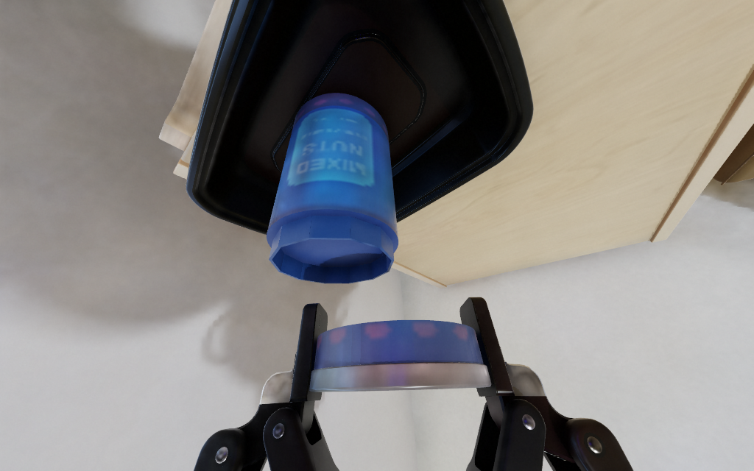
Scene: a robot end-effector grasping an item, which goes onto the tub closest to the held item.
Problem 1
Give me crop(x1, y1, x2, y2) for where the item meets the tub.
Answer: crop(160, 121, 510, 471)
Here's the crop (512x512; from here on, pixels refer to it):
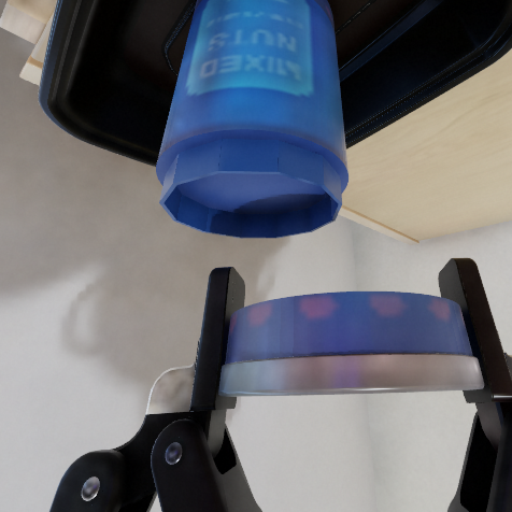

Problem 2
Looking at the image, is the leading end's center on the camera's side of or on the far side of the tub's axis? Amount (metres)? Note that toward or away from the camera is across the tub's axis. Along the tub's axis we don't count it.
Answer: far side, 0.0010 m

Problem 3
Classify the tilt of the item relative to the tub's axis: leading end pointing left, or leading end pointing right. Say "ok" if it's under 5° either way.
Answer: ok

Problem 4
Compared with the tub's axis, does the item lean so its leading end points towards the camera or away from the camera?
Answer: away

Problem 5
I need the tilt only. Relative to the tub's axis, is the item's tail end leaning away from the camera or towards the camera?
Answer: towards

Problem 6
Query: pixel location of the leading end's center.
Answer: (343, 318)

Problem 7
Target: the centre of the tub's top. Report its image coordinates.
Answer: (255, 213)

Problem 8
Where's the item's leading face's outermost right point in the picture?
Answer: (451, 316)

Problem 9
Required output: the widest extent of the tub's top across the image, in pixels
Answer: 179 px

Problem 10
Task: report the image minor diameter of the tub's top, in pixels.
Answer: 66 px

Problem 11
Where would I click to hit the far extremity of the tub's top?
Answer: (263, 238)

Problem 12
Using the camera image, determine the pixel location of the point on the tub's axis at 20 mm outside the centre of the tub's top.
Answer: (252, 267)

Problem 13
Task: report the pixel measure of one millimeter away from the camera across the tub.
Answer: 1.0

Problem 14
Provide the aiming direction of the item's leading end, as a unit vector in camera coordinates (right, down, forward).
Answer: [-0.02, -0.82, 0.57]

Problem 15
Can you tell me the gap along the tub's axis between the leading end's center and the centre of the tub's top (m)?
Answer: 0.0374 m

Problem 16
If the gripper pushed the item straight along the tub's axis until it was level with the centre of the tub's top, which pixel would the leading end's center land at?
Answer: (336, 212)
